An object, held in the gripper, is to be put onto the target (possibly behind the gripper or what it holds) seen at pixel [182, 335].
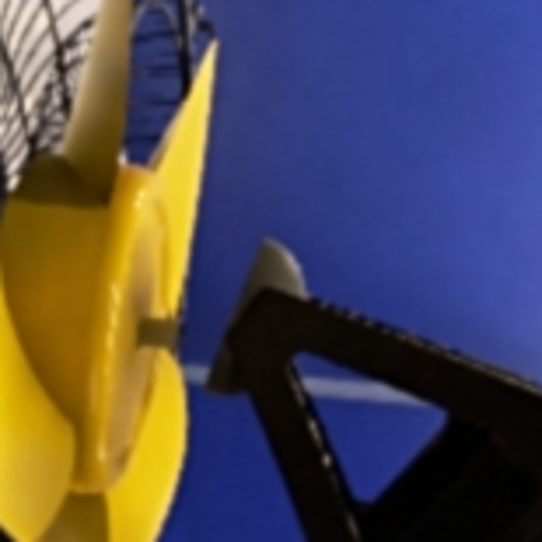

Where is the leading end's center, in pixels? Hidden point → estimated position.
(235, 315)
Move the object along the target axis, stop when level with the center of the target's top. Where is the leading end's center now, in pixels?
(185, 309)
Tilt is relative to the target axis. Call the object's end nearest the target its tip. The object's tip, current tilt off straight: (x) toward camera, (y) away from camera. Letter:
x
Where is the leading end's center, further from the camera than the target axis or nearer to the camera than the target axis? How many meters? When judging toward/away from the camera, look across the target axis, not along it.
Can't tell exactly from this view: somewhere between 0.0070 m nearer and 0.0170 m further. A closer look or another angle would help.
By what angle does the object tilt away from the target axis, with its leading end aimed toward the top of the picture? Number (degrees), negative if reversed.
15.4
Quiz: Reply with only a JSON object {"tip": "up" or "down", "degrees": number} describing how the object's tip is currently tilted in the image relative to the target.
{"tip": "up", "degrees": 15.4}
